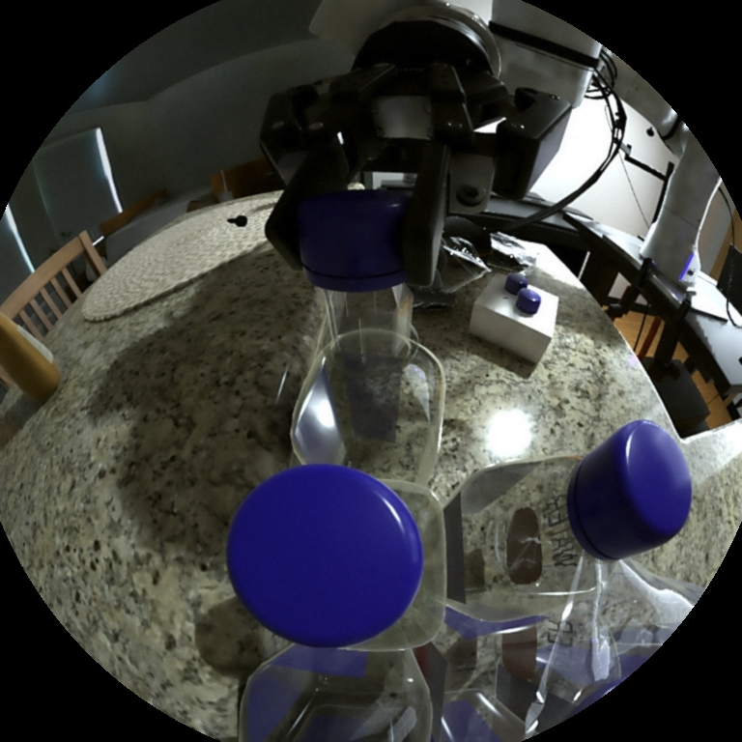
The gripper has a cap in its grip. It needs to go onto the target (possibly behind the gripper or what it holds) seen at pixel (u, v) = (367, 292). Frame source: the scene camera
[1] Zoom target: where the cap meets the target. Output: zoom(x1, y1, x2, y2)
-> zoom(280, 150, 470, 340)
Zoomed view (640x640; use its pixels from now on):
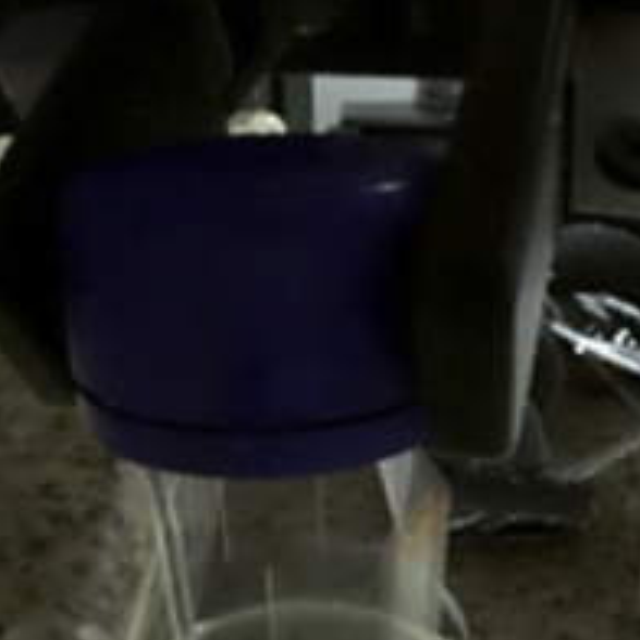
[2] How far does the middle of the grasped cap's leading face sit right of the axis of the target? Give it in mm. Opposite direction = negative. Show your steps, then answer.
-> Leading end at (269, 390), target at (295, 478)
Gap along the axis ≈ 7.1 mm
Pushed straight on, it lands at (273, 463)
Its miss has a component of 21.1 px left
Scale that way ≈ 11.8 px/mm
Offset = 21.1 / 11.8 = 1.8 mm
=> -1.8
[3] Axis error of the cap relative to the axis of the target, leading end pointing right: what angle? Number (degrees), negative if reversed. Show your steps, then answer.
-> Leading end at (269, 390)
20 mm back along its center line: (259, 152)
If it were straight, that would be at (255, 155)
The difference has a component of 4.3 px right
At about 13.94 px/mm, that's 4.3 / 13.94 = 0.3 mm
Its top leans asin(0.3 / 20) = 1° that way, so its leading end points left
=> -1
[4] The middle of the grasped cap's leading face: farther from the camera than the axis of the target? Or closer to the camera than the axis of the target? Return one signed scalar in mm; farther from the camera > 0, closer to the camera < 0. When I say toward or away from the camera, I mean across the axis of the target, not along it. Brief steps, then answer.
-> Leading end at (269, 390), target at (295, 478)
Gap along the axis ≈ 7.1 mm
Pushed straight on, it lands at (273, 463)
Its miss has a component of 16.1 px farther from the camera
Scale that way ≈ 6.08 px/mm
Offset = 16.1 / 6.08 = 2.6 mm
=> 2.6
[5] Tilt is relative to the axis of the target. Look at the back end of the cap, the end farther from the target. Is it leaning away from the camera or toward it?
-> Away
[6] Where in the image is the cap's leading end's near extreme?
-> (272, 479)
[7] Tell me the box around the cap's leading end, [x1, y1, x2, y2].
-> [81, 328, 458, 480]
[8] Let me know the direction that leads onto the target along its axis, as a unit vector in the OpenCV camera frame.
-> [0.03, 0.66, 0.75]
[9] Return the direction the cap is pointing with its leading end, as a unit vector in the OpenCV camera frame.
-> [0.02, 0.70, 0.71]
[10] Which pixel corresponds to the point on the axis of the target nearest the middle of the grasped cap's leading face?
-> (292, 404)
